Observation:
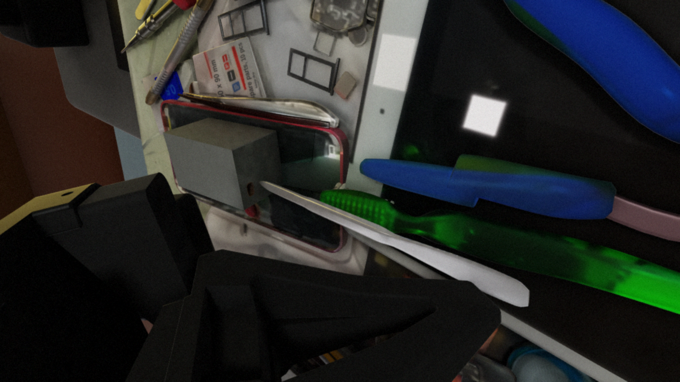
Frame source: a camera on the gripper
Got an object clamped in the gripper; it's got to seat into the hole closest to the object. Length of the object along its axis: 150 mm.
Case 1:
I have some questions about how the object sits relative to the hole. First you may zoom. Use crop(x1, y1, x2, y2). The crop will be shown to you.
crop(210, 140, 310, 240)
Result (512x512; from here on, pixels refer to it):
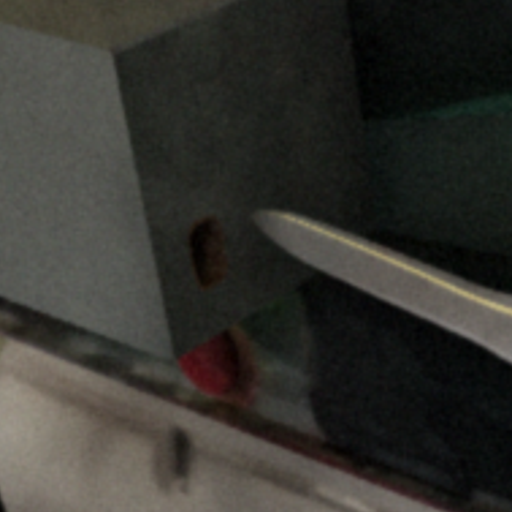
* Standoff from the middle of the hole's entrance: 1.0 mm
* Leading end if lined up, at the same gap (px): [214, 254]
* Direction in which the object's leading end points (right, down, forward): [-0.62, -0.21, 0.75]
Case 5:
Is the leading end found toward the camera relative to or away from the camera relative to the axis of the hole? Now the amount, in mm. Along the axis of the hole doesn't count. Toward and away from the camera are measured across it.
3.9 mm away
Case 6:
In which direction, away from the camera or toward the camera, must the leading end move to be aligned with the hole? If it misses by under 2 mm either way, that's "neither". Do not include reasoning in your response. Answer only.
Toward
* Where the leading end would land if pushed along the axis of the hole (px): [247, 215]
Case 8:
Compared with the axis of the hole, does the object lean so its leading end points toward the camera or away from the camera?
Away
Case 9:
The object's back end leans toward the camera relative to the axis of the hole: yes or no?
Yes
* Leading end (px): [253, 217]
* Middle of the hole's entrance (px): [208, 252]
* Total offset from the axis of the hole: 6.6 mm
